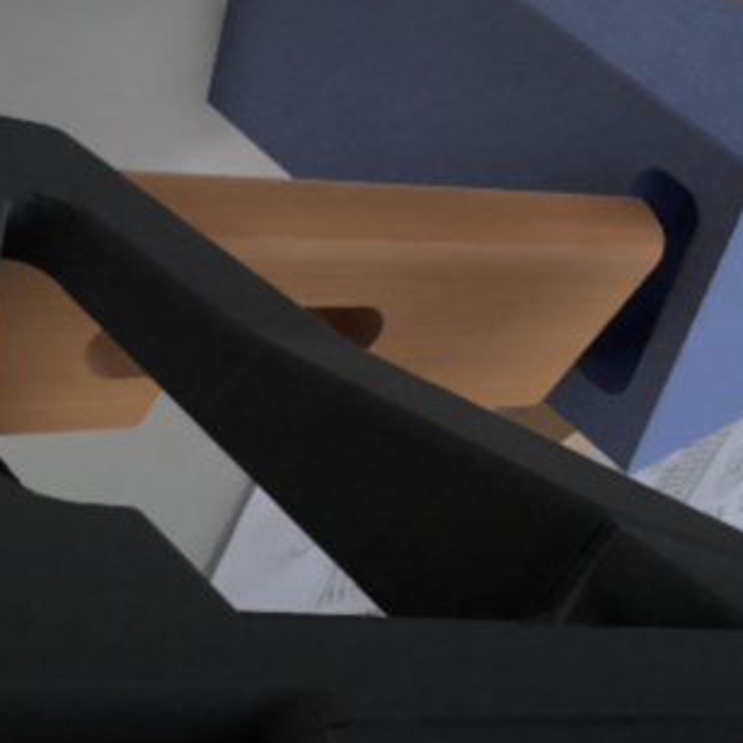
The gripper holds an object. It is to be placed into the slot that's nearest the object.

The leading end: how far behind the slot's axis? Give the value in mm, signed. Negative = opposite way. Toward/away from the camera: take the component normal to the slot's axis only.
0
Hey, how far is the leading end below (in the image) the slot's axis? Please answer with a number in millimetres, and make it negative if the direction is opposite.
0
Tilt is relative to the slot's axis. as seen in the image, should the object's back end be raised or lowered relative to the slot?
it should be lowered.
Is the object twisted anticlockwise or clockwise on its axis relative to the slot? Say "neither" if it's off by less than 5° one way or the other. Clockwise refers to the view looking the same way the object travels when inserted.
Clockwise
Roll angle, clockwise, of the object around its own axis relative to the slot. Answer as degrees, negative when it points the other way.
11
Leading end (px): (578, 304)
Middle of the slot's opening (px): (631, 285)
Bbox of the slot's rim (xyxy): [571, 170, 697, 393]
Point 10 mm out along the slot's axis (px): (570, 309)
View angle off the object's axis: 43°
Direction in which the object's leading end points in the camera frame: [0.76, 0.00, 0.65]
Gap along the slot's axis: 9 mm
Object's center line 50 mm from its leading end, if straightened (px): (204, 451)
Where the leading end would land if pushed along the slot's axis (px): (632, 282)
